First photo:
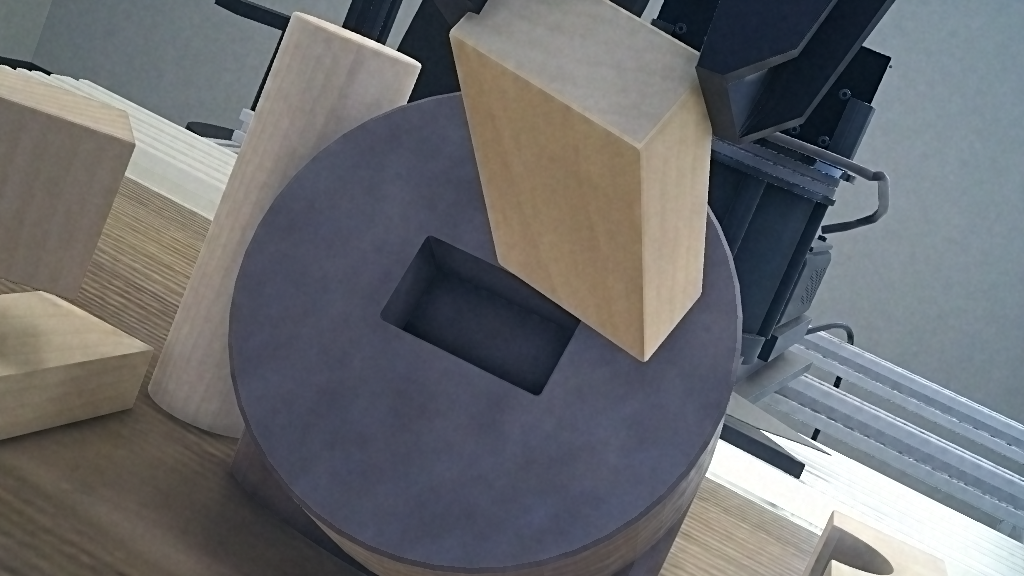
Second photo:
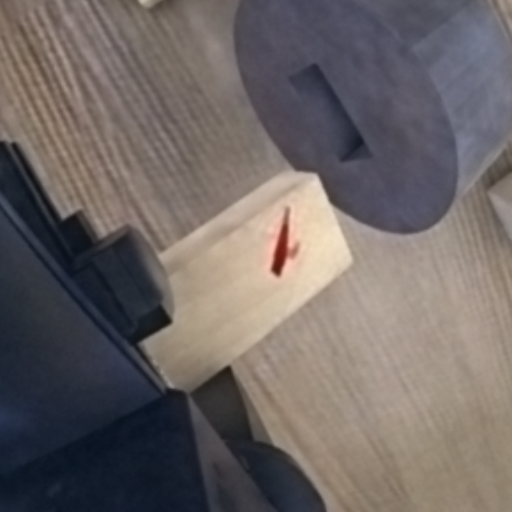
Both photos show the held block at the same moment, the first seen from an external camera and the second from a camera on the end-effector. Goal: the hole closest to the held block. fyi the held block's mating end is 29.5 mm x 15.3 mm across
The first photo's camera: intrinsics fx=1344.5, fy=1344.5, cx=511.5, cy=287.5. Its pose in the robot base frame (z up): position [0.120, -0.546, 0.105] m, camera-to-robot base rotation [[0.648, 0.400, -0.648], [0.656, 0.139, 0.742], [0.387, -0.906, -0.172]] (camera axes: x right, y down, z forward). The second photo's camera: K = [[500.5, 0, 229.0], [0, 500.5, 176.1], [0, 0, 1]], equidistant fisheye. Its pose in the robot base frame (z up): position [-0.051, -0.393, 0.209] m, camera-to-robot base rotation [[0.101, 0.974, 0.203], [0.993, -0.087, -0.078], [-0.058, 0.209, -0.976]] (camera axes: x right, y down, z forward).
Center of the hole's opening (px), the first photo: (482, 313)
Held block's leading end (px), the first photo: (598, 279)
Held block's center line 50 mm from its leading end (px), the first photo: (585, 98)
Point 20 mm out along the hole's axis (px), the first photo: (471, 269)
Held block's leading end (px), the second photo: (320, 215)
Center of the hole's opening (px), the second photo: (329, 115)
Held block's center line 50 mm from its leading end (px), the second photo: (175, 323)
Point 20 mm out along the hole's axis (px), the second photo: (281, 151)
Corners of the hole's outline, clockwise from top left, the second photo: (287, 77), (315, 62), (373, 157), (340, 162)
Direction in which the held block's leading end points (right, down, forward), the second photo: [0.77, -0.51, 0.38]
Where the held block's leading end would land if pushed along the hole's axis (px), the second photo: (374, 168)
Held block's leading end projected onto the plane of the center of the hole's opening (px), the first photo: (599, 330)
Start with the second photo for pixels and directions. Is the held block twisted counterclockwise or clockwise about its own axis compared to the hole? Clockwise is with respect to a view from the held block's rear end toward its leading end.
Clockwise
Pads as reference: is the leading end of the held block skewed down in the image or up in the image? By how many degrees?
Up, 1°
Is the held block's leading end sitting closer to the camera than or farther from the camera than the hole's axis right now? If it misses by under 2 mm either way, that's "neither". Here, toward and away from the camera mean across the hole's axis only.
neither
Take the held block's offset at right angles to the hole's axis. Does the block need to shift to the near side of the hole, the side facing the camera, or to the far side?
far
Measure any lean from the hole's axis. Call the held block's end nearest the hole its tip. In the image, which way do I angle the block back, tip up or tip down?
Tip up
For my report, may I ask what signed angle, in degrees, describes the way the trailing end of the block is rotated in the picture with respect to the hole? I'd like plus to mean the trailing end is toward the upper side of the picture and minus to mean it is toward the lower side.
+2°
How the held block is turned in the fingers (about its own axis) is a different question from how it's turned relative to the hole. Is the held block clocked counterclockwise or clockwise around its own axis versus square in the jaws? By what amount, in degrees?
Clockwise, 11°
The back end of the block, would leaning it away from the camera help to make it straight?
Yes
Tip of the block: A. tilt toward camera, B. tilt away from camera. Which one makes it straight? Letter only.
A
